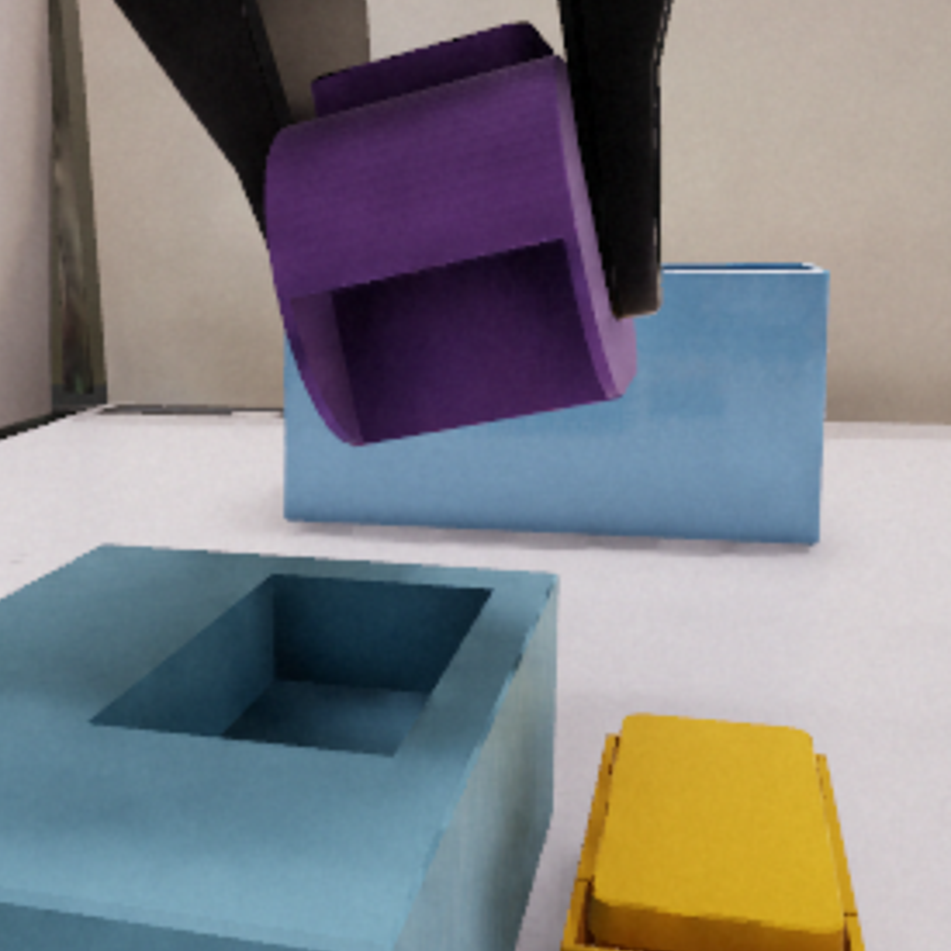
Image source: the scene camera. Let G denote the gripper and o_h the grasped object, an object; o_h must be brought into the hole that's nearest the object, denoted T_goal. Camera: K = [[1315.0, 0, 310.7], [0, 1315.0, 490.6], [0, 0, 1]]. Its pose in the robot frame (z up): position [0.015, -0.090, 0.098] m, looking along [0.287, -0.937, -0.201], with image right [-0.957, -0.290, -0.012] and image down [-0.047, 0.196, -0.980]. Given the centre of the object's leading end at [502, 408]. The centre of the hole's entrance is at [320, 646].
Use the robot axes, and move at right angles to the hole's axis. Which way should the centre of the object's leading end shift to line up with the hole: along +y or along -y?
+y

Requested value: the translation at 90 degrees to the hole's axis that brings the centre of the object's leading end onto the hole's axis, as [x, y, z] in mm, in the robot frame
[23.4, 3.3, 0.0]

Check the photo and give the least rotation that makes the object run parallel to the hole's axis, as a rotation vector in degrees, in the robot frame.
[-1, -12, 0]

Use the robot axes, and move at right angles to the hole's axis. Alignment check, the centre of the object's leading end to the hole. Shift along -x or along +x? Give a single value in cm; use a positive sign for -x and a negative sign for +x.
-2.34

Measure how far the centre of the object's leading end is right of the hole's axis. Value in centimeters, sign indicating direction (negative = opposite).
2.36

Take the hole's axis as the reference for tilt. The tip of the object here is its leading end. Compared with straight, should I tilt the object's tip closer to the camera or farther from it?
Farther from the camera.

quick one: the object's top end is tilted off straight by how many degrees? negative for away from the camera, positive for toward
-4°

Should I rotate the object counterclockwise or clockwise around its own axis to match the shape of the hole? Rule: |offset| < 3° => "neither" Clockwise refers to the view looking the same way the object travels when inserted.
neither

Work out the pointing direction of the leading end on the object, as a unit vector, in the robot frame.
[-0.21, 0.02, -0.98]

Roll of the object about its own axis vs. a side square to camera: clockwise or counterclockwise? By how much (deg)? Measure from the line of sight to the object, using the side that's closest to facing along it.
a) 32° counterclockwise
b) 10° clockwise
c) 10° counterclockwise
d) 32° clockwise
b

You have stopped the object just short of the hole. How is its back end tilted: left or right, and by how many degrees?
Left, 12°

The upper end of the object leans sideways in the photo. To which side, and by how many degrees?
Left, 12°

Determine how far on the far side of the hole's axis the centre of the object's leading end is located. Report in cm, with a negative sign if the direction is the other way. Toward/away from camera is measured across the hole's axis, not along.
-0.20

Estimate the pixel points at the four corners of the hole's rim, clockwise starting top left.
[85, 723], [272, 573], [494, 589], [393, 756]

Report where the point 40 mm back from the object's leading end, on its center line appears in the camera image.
[440, 89]

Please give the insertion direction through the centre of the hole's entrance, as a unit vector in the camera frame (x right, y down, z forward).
[0.01, 0.98, 0.20]

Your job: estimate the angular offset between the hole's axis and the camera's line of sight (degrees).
72°

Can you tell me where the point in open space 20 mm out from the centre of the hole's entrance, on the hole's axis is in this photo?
[318, 500]

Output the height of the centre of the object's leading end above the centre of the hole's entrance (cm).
3.24 cm

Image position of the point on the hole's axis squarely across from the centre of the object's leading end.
[317, 406]

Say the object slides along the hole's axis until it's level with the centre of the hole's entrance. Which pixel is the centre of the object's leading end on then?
[498, 653]

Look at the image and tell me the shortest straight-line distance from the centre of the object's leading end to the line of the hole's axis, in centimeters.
2.36 cm

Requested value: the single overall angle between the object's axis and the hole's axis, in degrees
12°
